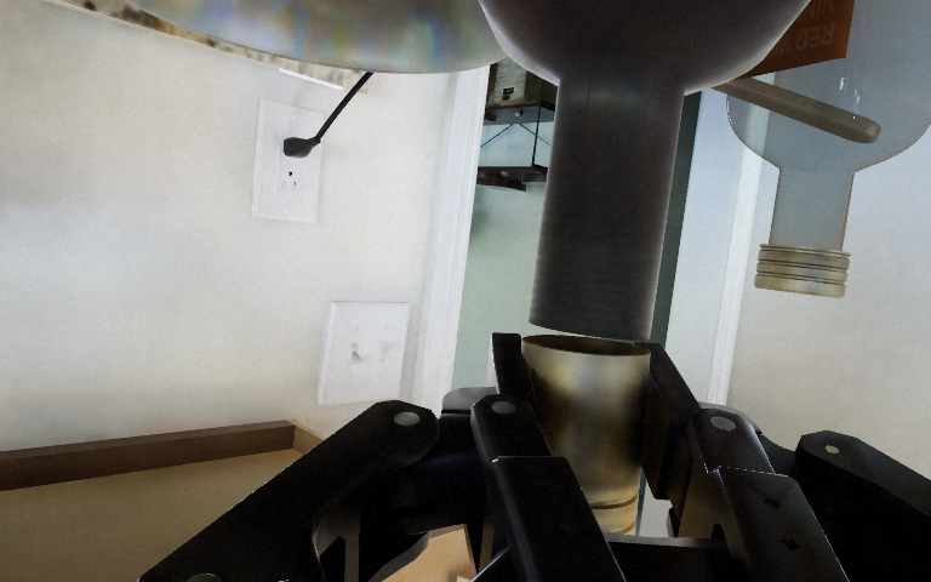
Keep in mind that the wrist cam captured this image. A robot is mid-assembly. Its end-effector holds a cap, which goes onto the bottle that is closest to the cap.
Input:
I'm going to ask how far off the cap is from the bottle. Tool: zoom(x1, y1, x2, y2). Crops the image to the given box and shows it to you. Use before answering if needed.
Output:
zoom(480, 310, 700, 530)
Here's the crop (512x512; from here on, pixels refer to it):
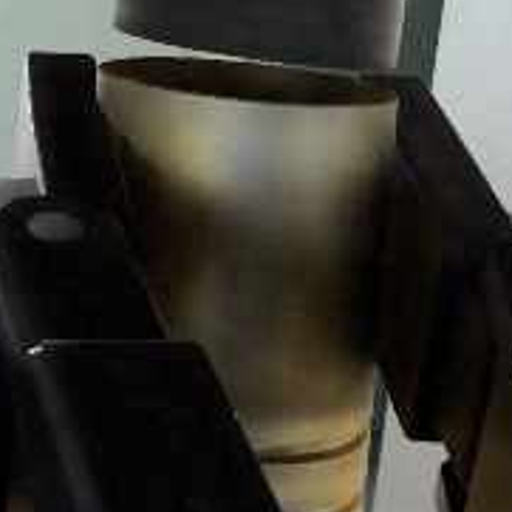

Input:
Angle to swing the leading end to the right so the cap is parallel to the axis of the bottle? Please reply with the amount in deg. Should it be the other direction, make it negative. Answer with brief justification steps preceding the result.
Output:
Leading end at [245, 78]
20 mm back along its center line: [227, 271]
If it were straight, that would be at [219, 271]
The difference has a component of 8.1 px to the right
At about 9.96 px/mm, that's 8.1 / 9.96 = 0.8 mm
Its tail end leans asin(0.8 / 20) = 2° that way, so its leading end points to the left
Answer: +2
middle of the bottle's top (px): [252, 44]
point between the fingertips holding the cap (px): [212, 146]
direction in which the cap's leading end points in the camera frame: [0.08, -0.99, -0.06]
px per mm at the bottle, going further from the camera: 1.0
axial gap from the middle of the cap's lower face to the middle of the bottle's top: 3.3 mm
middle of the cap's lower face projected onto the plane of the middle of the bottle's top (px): [250, 45]
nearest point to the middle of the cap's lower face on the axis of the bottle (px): [247, 76]
